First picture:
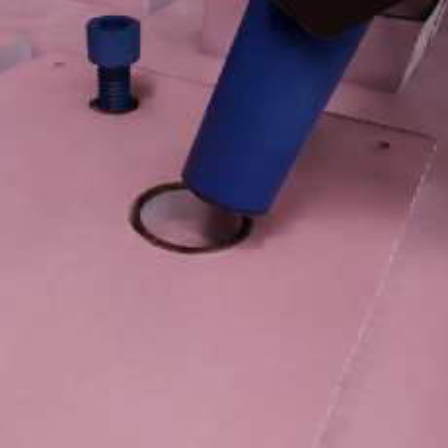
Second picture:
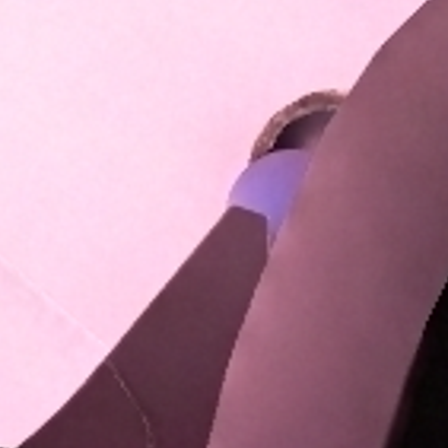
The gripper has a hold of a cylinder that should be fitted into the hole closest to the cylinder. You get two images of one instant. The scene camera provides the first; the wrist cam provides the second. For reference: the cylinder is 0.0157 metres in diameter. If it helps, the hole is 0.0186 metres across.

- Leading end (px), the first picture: (225, 191)
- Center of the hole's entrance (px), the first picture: (190, 214)
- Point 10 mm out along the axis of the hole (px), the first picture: (196, 166)
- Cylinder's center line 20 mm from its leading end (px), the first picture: (281, 69)
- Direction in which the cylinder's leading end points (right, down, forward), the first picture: [-0.27, 0.78, 0.57]
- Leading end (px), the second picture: (289, 212)
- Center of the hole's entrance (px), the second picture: (334, 180)
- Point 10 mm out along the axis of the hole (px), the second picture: (337, 180)
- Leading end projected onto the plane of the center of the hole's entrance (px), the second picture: (289, 211)
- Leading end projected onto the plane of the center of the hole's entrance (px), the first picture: (218, 232)
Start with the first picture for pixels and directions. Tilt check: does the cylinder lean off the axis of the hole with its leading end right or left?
Left
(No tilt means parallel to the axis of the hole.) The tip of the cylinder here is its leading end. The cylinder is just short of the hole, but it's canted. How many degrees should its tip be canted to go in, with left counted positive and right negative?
-15°
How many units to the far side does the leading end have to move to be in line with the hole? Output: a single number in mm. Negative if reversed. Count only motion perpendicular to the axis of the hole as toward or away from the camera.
4
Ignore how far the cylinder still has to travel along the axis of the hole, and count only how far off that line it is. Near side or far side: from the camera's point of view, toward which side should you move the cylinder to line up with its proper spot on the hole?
Far side
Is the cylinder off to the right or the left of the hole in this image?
The right
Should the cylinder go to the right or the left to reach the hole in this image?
The left
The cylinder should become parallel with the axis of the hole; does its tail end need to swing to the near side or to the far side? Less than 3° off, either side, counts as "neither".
Near side
